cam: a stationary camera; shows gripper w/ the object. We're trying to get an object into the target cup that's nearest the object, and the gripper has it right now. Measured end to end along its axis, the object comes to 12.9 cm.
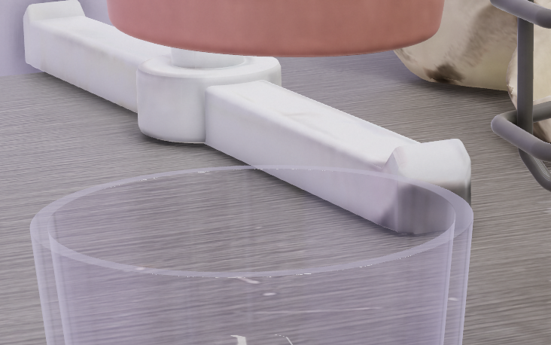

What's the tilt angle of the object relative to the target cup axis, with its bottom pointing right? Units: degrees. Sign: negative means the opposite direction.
-3
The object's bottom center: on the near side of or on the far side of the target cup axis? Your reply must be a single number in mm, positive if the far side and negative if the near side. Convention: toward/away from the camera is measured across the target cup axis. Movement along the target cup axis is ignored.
-1.0
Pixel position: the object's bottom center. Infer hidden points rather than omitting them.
(273, 31)
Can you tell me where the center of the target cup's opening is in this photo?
(250, 216)
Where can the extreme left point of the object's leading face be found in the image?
(111, 27)
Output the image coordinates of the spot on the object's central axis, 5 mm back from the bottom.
(274, 5)
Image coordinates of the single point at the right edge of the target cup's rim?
(456, 210)
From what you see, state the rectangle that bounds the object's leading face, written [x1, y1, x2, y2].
[111, 5, 435, 62]
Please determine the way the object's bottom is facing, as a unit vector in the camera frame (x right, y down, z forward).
[-0.02, 0.96, 0.26]
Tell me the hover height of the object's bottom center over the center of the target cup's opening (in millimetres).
35.2 mm
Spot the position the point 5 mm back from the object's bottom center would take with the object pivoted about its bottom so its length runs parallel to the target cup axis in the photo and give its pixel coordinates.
(273, 5)
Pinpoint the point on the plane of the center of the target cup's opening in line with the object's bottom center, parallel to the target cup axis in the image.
(278, 216)
